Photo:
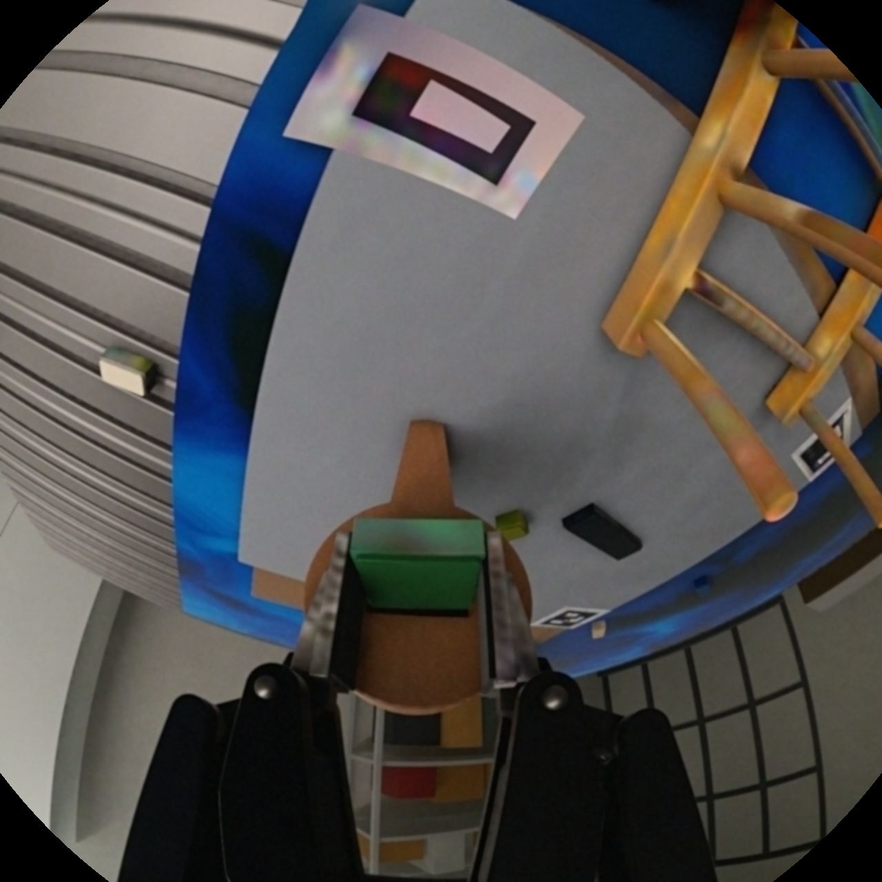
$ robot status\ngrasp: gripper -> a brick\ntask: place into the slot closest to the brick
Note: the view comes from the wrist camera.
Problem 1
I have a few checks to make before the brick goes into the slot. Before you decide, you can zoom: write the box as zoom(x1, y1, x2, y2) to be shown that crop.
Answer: zoom(340, 490, 540, 690)
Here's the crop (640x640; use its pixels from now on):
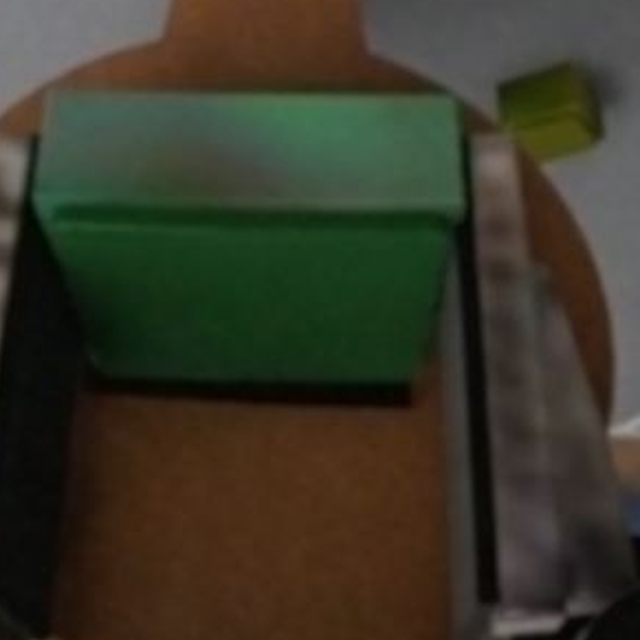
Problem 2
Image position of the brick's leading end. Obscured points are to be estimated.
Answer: (259,331)
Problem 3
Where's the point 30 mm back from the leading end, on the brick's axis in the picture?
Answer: (250,169)
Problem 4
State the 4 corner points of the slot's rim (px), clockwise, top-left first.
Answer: (79,247), (429,266), (434,408), (62,389)
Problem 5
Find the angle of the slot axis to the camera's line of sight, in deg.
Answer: 21.5°
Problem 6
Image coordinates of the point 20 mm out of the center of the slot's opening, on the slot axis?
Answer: (259,245)
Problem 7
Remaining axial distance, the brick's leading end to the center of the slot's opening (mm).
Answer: 4.3 mm
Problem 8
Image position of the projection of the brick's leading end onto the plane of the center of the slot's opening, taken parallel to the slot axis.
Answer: (257,347)
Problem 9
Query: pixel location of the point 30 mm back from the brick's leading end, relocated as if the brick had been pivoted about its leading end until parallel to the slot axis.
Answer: (274,185)
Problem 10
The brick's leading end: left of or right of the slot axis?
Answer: right
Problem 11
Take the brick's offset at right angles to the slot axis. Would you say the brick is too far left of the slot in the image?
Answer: No
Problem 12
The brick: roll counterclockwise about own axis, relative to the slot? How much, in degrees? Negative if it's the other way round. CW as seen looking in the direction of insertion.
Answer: 0.7
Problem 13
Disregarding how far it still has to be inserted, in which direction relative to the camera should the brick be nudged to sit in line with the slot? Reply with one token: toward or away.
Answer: away
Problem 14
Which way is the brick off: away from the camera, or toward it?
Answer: toward
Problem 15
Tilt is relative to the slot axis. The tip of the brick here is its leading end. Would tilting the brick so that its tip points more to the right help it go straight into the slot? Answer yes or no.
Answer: no
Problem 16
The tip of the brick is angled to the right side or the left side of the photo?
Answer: It is angled to the right side.
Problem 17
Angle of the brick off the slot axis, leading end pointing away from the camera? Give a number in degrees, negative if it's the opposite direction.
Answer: -2.3
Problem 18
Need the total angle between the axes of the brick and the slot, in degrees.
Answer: 4.3°
